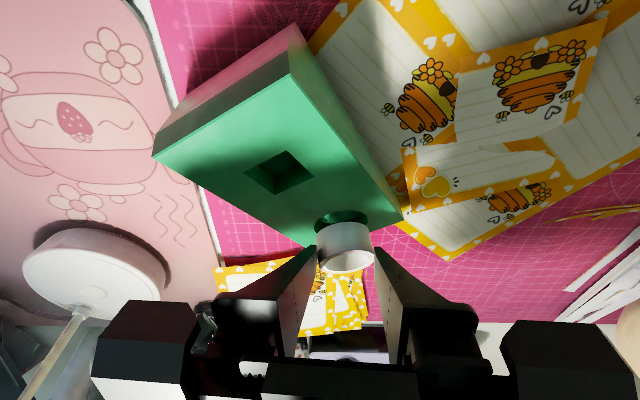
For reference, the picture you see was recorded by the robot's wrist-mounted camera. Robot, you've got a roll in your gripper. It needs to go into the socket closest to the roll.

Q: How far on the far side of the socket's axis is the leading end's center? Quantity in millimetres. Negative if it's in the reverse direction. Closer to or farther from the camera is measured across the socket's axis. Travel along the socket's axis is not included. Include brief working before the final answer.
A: Leading end at (341, 235), socket at (340, 224)
Gap along the axis ≈ 6.1 mm
Pushed straight in, it lands at (340, 227)
Its miss has a component of 2.4 px away from the camera
Scale that way ≈ 0.72 px/mm
Offset = 2.4 / 0.72 = 3.3 mm
Answer: +3.3
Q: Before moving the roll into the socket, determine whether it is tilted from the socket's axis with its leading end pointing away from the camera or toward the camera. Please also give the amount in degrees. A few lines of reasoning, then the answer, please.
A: If it were straight, the roll would be seen about 64° from end-on
It's seen about 63° from end-on
Its tail end leans 64 - 63 = 1° toward the camera, so its leading end points away from the camera
Answer: 1 degree away
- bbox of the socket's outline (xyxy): [313, 210, 368, 237]
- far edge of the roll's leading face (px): (344, 246)
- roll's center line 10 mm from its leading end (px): (344, 249)
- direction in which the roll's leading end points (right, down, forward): [-0.13, -0.82, 0.55]
